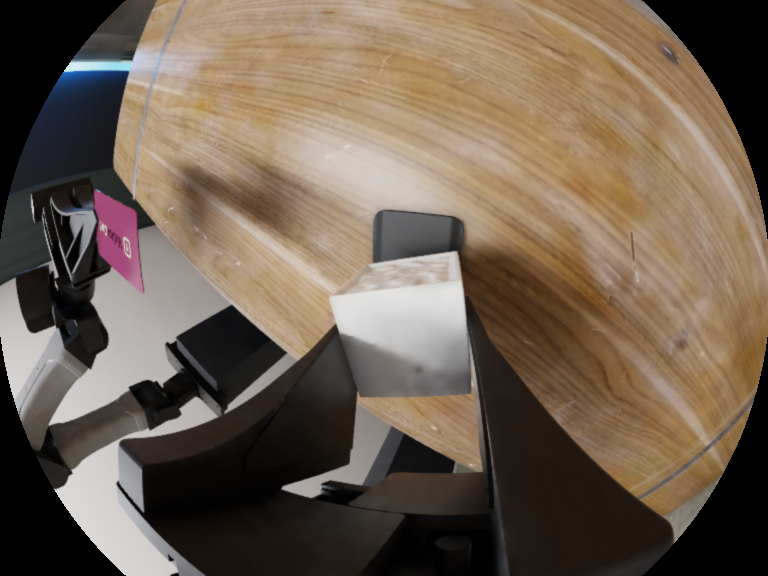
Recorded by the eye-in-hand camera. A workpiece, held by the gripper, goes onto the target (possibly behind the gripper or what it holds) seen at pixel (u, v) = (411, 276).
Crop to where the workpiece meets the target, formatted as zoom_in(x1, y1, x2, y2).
zoom_in(310, 180, 530, 400)
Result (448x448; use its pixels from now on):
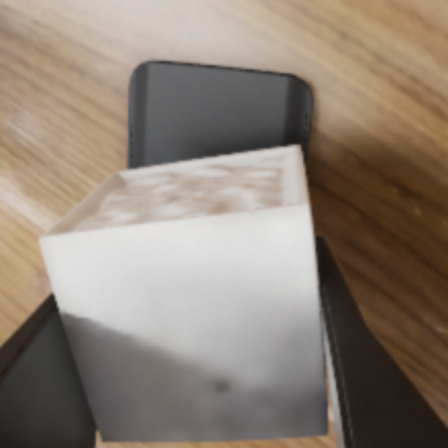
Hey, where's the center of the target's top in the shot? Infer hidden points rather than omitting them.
[207, 197]
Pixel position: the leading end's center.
[220, 247]
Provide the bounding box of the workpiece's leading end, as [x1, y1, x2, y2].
[113, 143, 320, 333]
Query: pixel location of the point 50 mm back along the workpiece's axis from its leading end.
[192, 339]
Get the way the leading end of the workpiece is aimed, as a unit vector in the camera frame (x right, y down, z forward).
[0.23, -0.33, 0.91]
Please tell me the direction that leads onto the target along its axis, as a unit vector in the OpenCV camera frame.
[0.35, -0.35, 0.87]
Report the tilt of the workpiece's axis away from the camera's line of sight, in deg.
23°
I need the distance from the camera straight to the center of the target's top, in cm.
19.0 cm
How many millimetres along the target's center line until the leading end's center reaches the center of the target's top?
34.2 mm
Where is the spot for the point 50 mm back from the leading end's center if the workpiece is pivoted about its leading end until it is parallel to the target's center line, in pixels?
[161, 341]
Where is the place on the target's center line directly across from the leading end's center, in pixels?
[176, 234]
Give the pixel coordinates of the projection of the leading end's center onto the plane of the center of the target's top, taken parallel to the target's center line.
[244, 207]
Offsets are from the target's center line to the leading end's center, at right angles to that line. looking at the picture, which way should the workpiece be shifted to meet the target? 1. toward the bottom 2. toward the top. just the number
2
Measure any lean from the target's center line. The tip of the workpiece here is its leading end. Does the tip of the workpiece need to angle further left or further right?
Further right
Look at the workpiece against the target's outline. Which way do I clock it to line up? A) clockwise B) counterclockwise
A
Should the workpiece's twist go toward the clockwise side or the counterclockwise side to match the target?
clockwise
